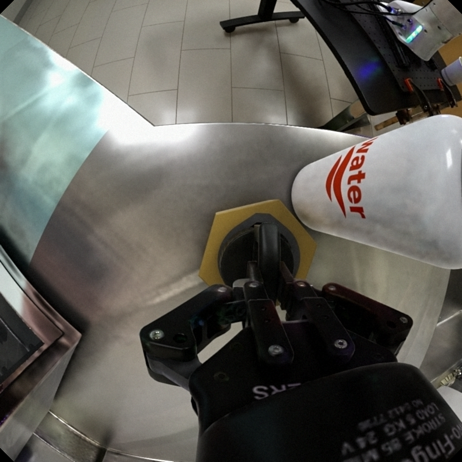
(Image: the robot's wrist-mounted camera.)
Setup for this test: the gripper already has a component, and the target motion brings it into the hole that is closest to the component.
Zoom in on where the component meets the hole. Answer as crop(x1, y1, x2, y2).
crop(190, 160, 350, 320)
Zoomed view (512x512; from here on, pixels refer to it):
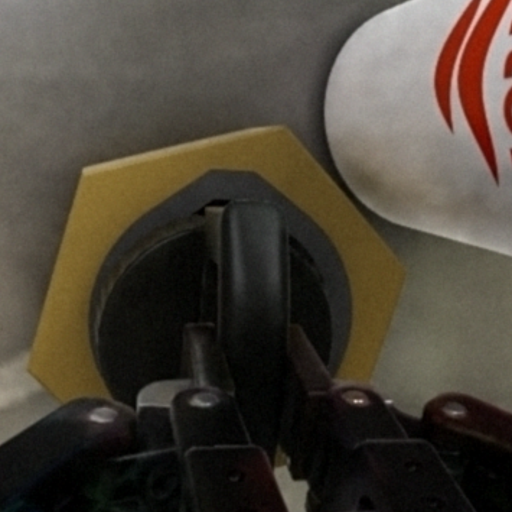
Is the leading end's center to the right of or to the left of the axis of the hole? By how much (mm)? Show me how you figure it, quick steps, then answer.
Leading end at (207, 325), hole at (224, 322)
Gap along the axis ≈ 6.3 mm
Pushed straight in, it lands at (203, 320)
Its miss has a component of 21.0 px left
Scale that way ≈ 3.09 px/mm
Offset = 21.0 / 3.09 = 6.8 mm
=> left, 6.8 mm
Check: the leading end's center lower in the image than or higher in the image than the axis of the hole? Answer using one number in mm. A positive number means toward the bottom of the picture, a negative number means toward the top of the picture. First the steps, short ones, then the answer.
Leading end at (207, 325), hole at (224, 322)
Gap along the axis ≈ 6.3 mm
Pushed straight in, it lands at (203, 320)
Its miss has a component of 3.0 px toward the top of the picture
Scale that way ≈ 3.04 px/mm
Offset = 3.0 / 3.04 = 1.0 mm
=> -1.0
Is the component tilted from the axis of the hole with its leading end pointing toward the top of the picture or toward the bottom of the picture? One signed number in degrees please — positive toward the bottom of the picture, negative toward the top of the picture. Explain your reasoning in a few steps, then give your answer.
Leading end at (207, 325)
50 mm back along its center line: (238, 379)
If it were straight, that would be at (240, 377)
The difference has a component of 1.9 px toward the bottom of the picture
At about 3.92 px/mm, that's 1.9 / 3.92 = 0.5 mm
Its tail end leans asin(0.5 / 50) = 1° that way, so its leading end points toward the top of the picture
=> -1
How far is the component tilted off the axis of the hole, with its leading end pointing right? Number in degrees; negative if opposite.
1
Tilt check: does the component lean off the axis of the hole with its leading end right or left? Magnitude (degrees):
right, 1 deg
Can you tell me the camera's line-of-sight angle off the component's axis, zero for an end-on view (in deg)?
18 deg
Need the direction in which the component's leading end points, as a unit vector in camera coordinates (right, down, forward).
[-0.05, -0.13, 0.99]
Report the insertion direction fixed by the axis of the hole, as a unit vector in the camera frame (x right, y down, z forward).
[-0.06, -0.12, 0.99]
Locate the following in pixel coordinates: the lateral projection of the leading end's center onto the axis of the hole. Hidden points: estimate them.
(228, 327)
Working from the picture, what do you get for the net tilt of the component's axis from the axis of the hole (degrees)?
1 deg
